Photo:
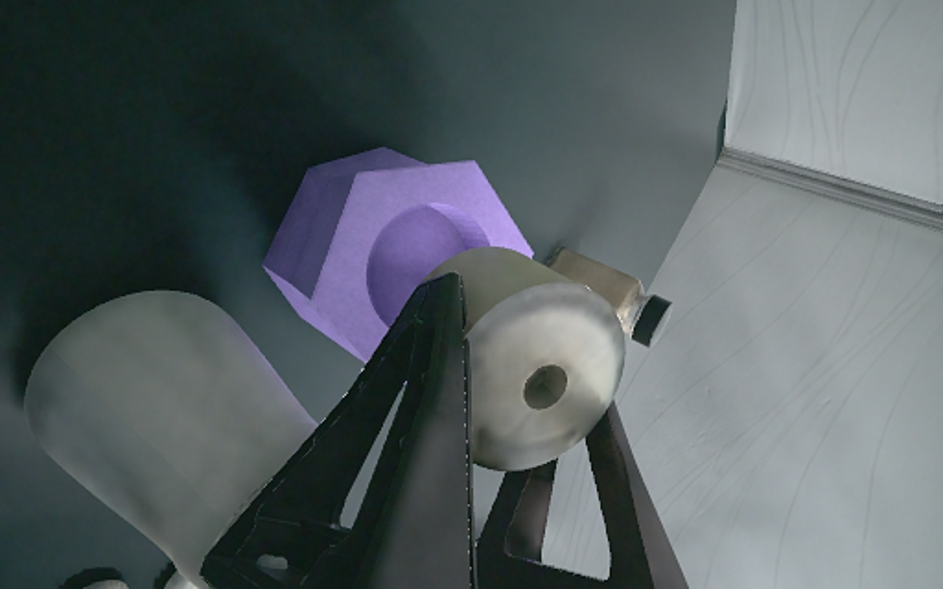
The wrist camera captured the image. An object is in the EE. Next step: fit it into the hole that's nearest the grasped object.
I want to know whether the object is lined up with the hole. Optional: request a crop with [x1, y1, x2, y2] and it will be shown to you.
[260, 180, 580, 500]
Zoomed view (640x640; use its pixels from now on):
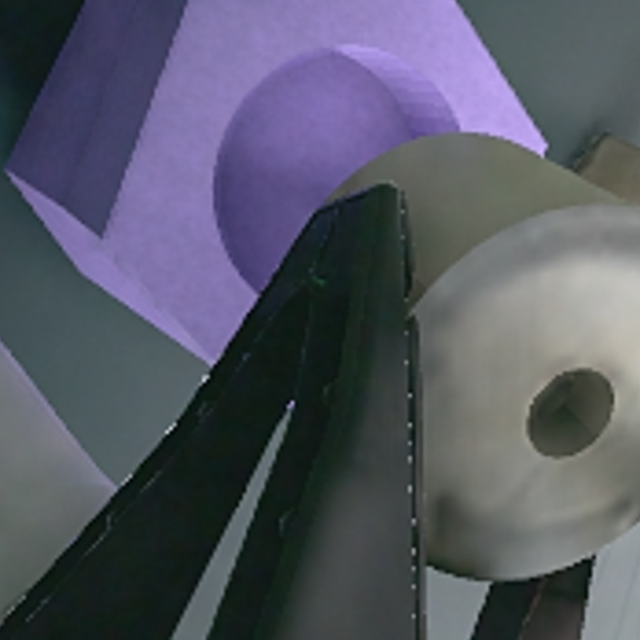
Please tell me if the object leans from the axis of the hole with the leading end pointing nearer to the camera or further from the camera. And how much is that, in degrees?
0.0 deg
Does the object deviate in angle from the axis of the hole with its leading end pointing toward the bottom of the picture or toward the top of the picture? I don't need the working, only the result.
Up
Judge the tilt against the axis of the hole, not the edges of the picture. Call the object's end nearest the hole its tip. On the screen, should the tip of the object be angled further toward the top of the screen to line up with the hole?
No
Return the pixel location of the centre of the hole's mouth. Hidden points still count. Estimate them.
[349, 187]
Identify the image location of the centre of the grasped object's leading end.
[443, 294]
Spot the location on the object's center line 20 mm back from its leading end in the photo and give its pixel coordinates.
[506, 353]
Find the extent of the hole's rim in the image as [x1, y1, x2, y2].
[213, 45, 469, 323]
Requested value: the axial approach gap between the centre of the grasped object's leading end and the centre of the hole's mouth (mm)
38.5
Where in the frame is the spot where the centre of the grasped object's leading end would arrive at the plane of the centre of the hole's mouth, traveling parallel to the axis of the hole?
[339, 250]
